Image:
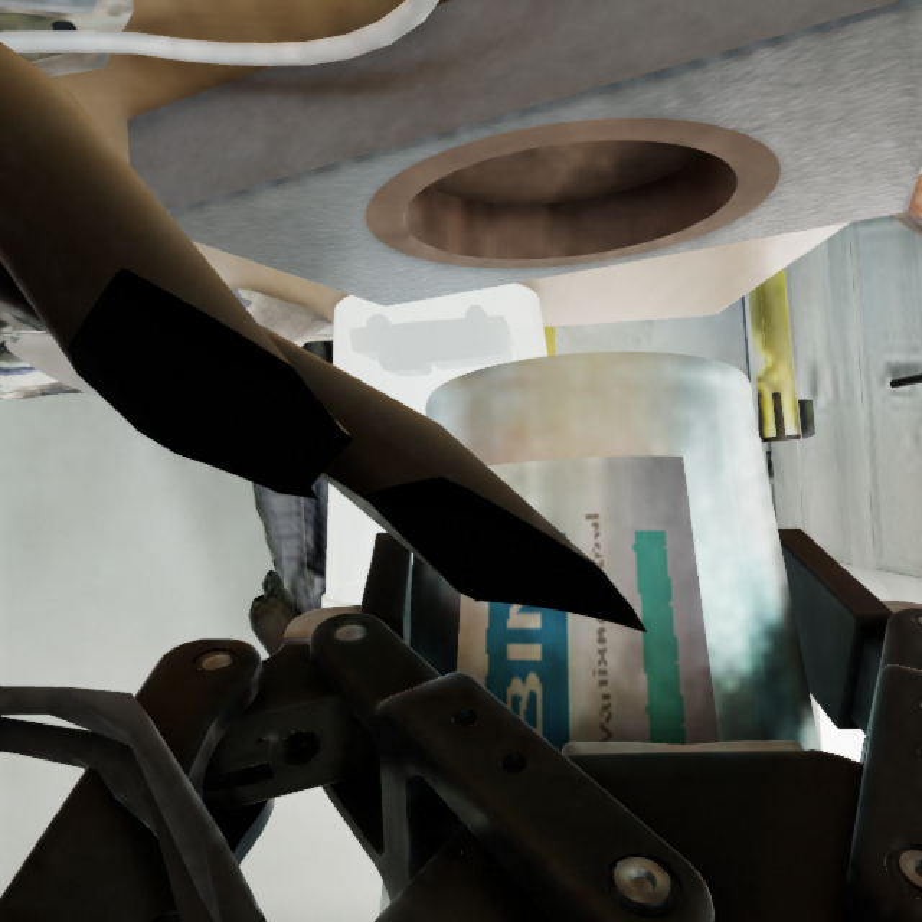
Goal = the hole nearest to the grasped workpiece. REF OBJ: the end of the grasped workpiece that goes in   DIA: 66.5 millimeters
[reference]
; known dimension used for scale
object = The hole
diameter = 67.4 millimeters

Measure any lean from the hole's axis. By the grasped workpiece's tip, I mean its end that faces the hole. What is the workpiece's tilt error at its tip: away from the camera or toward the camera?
The tip is off by 9° away from the camera.
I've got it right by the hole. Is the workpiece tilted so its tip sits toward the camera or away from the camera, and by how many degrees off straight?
Tip away from the camera, 9°
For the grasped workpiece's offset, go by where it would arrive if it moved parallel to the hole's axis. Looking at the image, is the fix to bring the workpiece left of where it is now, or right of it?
The fix is to bring it left.
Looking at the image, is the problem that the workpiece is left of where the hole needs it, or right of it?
It's right of it.
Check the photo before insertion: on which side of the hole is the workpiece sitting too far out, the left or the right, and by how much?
The right, 1 mm
